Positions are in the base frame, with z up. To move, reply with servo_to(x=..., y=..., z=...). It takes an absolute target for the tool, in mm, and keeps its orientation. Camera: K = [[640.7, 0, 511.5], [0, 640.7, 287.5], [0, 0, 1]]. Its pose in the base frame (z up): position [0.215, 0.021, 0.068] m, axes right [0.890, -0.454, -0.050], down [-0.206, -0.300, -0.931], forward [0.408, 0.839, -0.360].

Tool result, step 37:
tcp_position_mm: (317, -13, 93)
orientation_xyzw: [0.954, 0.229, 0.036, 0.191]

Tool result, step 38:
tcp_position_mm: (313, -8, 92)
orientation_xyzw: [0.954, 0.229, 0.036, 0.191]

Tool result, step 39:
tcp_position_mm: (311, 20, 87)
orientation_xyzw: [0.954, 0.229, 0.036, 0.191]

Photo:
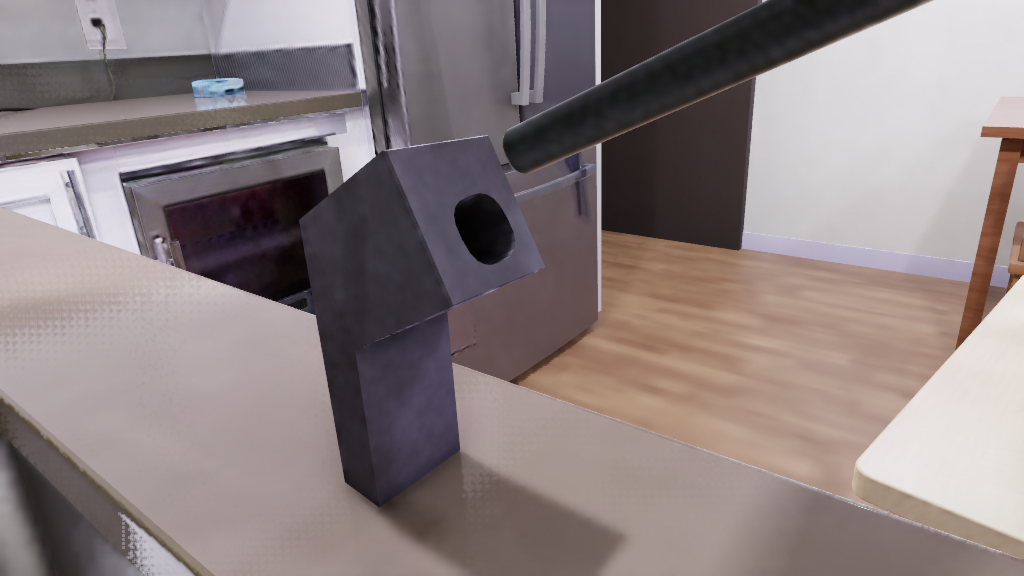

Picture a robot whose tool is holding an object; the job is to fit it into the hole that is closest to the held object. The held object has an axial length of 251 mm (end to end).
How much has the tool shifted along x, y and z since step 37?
(-6, 33, -6)
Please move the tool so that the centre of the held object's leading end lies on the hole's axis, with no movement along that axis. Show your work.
Now at (311, 20, 87)
Move by (3, -3, -7)
x: 311 + 3 = 314
y: 20 - 3 = 17
z: 87 - 7 = 80
So: servo_to(x=314, y=17, z=80)
